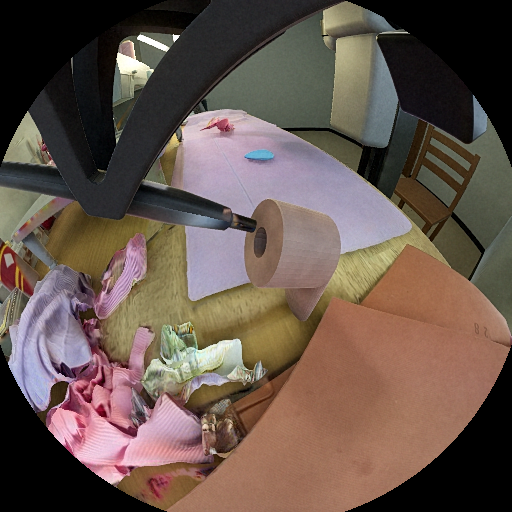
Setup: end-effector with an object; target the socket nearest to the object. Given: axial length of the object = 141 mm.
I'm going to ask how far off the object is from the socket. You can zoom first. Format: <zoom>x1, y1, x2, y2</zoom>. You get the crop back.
<zoom>130, 120, 300, 290</zoom>
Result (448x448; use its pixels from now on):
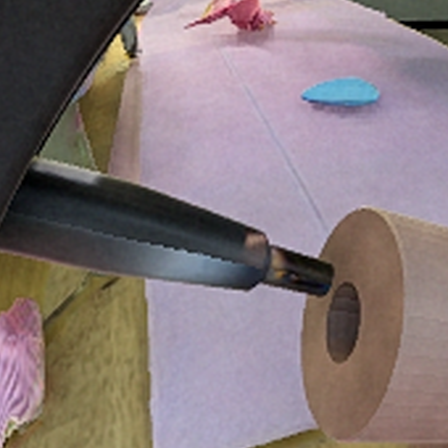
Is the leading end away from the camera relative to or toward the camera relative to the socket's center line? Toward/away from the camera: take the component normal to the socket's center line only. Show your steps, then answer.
Leading end at (324, 280), socket at (342, 322)
Gap along the axis ≈ 4.9 mm
Pushed straight in, it lands at (354, 284)
Its miss has a component of 6.6 px toward the camera
Scale that way ≈ 2.67 px/mm
Offset = 6.6 / 2.67 = 2.5 mm
Answer: toward
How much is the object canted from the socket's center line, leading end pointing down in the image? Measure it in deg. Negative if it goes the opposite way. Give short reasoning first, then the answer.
Leading end at (324, 280)
30 mm back along its center line: (126, 225)
If it were straight, that would be at (121, 251)
The difference has a component of 24.7 px up in the image
At about 7.5 px/mm, that's 24.7 / 7.5 = 3.3 mm
Its rear end leans asin(3.3 / 30) = 6° that way, so its leading end points down in the image
Answer: 6
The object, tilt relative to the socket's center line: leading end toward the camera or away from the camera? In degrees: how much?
away, 5°
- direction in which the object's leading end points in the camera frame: [0.85, 0.18, 0.49]
